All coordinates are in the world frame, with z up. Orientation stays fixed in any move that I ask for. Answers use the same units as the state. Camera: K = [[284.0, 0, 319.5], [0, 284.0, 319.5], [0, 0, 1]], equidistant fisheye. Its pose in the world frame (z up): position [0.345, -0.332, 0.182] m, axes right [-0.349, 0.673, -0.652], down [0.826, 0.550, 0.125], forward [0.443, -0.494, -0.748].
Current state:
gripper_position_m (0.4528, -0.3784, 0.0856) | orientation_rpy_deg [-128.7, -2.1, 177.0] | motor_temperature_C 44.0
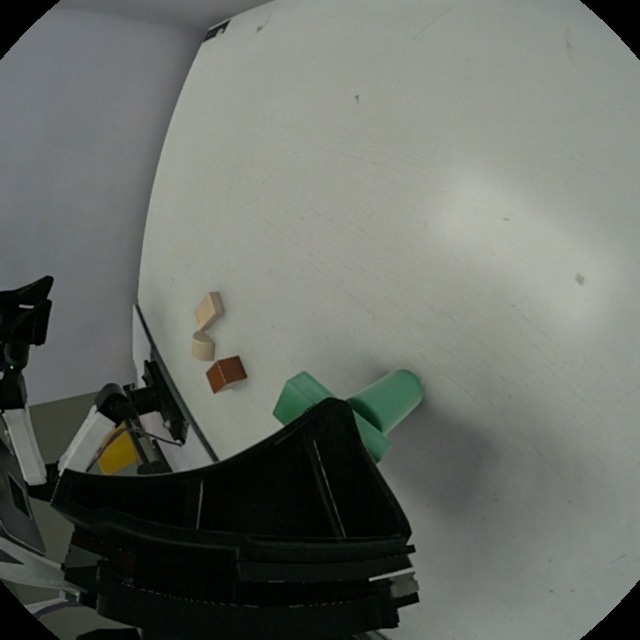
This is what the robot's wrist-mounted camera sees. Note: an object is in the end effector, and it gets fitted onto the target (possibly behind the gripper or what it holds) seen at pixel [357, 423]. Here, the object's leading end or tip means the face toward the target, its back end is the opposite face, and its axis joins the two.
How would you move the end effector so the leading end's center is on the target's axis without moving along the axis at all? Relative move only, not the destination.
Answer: (-0.0010, 0.0082, 0.0000)
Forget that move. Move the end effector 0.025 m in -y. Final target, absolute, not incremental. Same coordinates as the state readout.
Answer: (0.4528, -0.4034, 0.0856)
